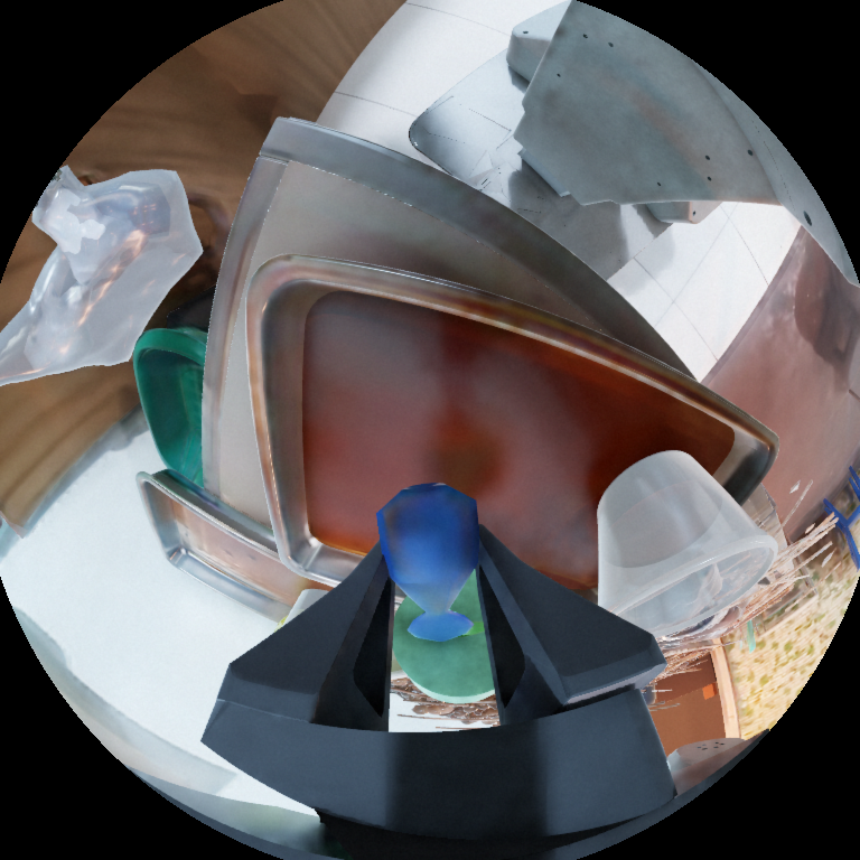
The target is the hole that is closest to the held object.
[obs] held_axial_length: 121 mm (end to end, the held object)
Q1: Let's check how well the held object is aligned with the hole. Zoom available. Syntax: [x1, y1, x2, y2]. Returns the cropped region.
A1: [350, 500, 520, 670]
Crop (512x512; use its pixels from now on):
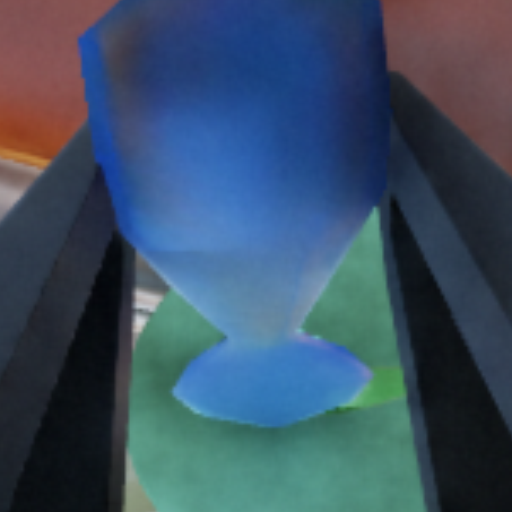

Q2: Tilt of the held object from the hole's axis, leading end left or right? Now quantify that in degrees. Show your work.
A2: Leading end at (277, 419)
50 mm back along its center line: (265, 320)
If it were straight, that would be at (263, 319)
The difference has a component of 2.2 px right
At about 7.18 px/mm, that's 2.2 / 7.18 = 0.3 mm
Its tail end leans asin(0.3 / 50) = 0° that way
Final answer: 0°

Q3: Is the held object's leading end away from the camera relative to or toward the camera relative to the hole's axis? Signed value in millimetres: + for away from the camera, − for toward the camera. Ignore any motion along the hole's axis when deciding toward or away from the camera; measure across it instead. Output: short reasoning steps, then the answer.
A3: Leading end at (277, 419), hole at (336, 392)
Gap along the axis ≈ 1.4 mm
Pushed straight in, it lands at (277, 421)
Its miss has a component of 25.4 px toward the camera
Scale that way ≈ 4.8 px/mm
Offset = 25.4 / 4.8 = 5.3 mm
Final answer: -5.3
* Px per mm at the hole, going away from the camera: 4.8
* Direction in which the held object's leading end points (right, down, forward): [0.06, 0.82, 0.57]
